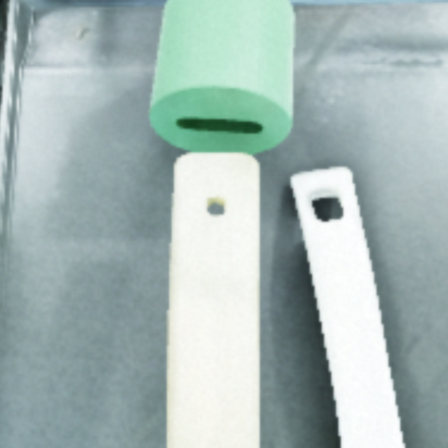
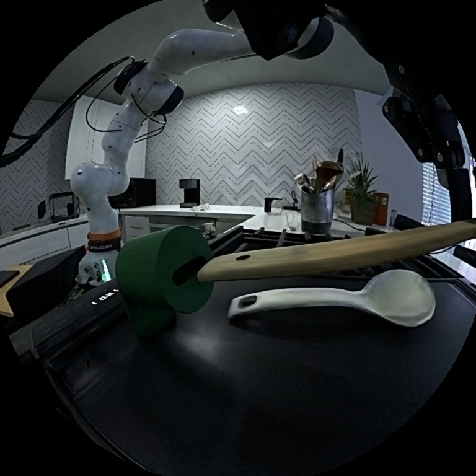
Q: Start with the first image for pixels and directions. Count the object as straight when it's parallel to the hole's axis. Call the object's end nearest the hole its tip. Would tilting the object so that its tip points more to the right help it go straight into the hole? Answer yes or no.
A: yes
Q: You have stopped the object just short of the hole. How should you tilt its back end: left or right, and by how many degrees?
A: Left, 4°
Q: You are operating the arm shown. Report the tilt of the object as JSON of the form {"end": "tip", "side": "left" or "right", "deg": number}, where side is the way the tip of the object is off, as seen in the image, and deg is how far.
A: {"end": "tip", "side": "left", "deg": 4}
